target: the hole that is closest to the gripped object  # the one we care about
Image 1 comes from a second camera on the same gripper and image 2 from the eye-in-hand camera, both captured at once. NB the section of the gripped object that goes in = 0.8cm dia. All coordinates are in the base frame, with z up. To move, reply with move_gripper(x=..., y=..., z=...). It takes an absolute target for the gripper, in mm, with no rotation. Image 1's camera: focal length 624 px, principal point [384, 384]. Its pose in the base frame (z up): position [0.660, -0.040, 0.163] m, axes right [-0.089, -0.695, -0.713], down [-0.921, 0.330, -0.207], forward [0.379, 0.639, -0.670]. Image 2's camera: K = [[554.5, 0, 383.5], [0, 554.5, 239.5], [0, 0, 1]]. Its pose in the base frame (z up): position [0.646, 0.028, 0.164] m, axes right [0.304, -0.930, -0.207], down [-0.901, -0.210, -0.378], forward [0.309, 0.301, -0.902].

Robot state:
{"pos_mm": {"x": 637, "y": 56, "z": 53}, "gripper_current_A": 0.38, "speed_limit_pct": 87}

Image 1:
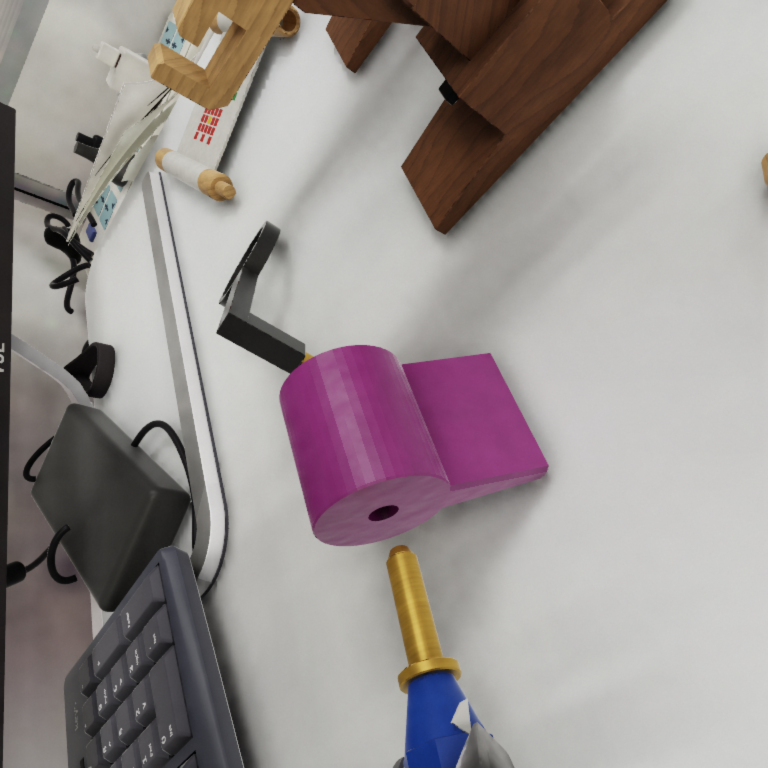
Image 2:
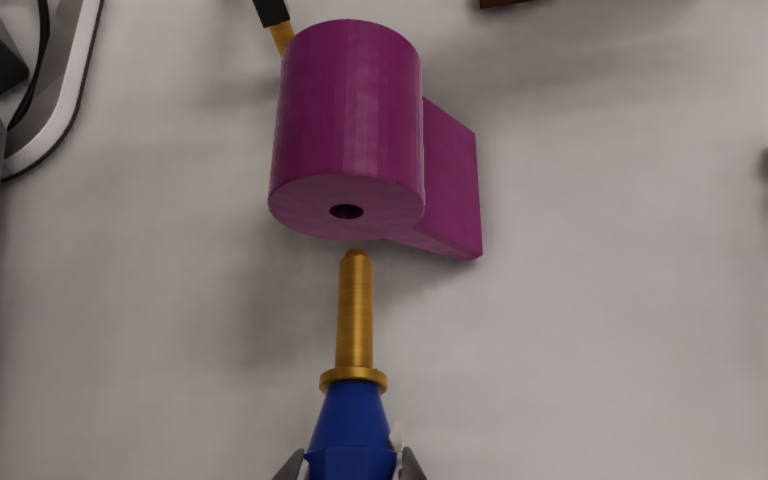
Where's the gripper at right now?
{"x": 637, "y": 56, "z": 53}
